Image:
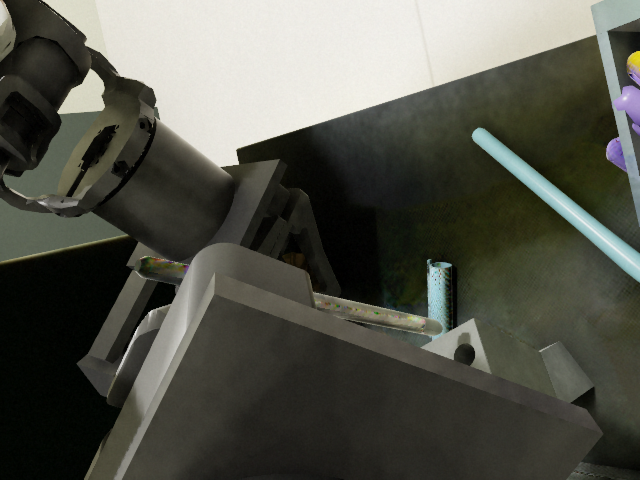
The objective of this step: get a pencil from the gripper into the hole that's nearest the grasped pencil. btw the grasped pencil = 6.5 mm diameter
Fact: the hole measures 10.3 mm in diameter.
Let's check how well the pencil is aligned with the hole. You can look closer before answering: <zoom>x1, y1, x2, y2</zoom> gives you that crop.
<zoom>380, 280, 510, 410</zoom>
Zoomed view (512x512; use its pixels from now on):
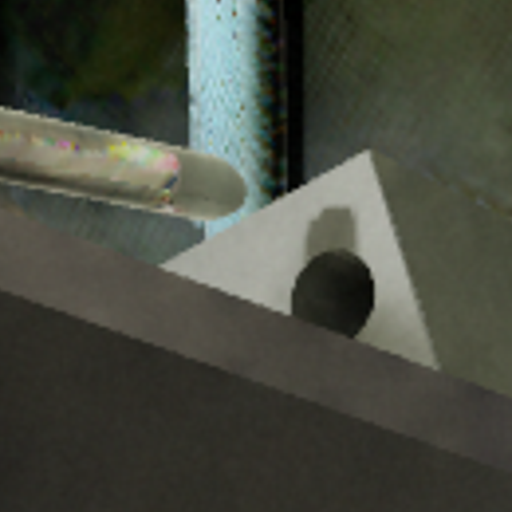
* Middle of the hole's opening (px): x=332, y=298
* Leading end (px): x=227, y=192
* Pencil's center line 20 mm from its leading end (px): x=104, y=166
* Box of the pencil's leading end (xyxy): [205, 164, 250, 219]
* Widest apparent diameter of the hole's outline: 101 px
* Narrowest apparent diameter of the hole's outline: 82 px
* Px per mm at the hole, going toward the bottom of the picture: 9.7
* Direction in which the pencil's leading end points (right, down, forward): [0.70, 0.21, 0.68]
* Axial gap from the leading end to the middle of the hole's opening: 18.9 mm
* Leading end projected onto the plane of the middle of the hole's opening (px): x=335, y=242
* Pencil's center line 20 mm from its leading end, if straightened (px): x=103, y=133
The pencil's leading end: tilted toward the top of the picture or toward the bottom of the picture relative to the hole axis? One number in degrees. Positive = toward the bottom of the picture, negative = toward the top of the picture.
-8.1
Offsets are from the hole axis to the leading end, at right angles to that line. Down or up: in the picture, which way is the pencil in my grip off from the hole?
up
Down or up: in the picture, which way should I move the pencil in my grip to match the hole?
down
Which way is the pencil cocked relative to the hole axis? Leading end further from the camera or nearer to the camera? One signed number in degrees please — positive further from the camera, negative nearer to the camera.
4.7
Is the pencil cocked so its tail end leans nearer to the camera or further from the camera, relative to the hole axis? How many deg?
4.7° nearer
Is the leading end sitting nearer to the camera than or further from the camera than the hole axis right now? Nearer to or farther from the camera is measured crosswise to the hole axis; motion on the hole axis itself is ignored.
Further
